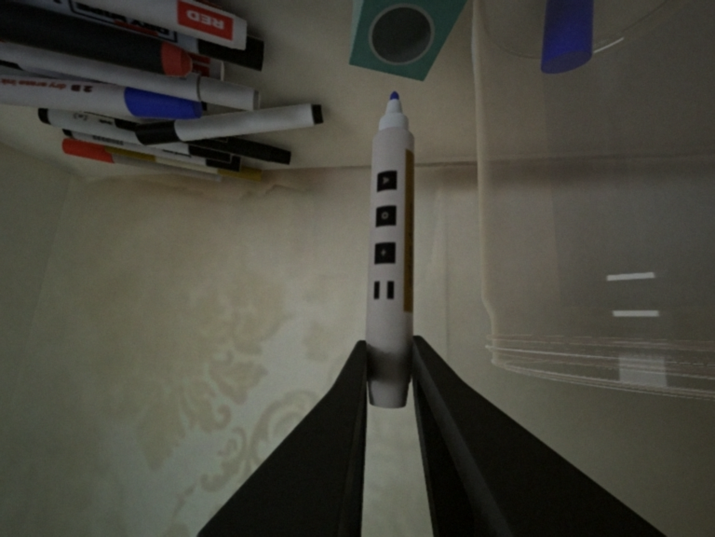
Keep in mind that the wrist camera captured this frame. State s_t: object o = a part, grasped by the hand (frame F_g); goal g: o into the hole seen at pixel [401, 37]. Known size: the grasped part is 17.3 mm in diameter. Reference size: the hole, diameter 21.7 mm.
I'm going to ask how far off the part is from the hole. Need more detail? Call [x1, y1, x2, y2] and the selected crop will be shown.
[230, 0, 570, 340]
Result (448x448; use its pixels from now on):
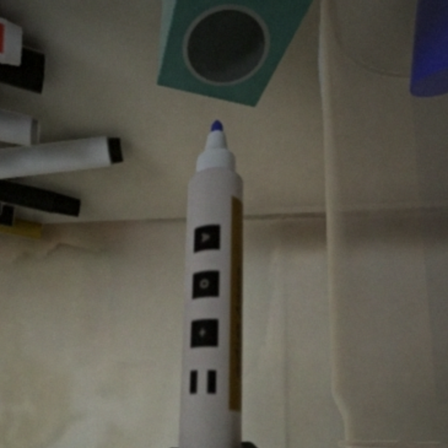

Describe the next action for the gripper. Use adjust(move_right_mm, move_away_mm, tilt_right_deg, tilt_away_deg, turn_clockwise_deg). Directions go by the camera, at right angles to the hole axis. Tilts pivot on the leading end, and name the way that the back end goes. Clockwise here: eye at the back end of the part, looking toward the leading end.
adjust(1.9, -19.6, 0, 0, 0)
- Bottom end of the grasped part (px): [217, 121]
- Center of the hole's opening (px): [225, 49]
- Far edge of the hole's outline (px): [224, 82]
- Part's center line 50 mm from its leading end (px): [213, 263]
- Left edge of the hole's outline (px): [187, 51]
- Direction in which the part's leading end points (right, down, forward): [0.04, -0.98, 0.21]
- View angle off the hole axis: 41°
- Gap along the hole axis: 6 mm
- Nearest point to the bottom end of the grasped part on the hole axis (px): [225, 66]
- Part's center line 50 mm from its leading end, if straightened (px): [212, 263]
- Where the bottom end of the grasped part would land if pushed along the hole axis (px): [217, 105]
